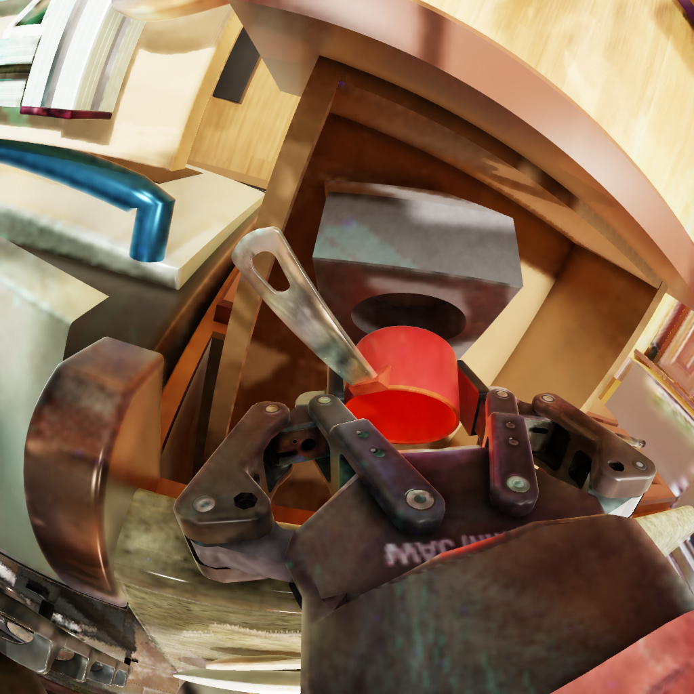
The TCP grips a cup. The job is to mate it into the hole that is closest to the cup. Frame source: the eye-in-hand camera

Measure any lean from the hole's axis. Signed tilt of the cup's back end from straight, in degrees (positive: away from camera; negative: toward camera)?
-18°
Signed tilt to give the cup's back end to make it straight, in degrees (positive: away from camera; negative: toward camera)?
+18°
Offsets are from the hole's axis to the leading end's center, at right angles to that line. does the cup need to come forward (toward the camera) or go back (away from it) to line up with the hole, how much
forward, 17 mm
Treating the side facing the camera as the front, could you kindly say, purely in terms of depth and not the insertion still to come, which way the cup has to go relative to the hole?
Toward the front
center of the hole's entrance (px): (408, 322)
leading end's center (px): (405, 357)
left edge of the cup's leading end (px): (356, 353)
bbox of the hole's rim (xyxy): [351, 292, 466, 343]
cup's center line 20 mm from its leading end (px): (402, 391)
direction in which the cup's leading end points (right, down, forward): [0.17, -0.77, 0.61]
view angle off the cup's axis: 52°
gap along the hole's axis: 11 mm
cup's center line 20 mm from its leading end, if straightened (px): (401, 396)
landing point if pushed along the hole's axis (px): (406, 336)
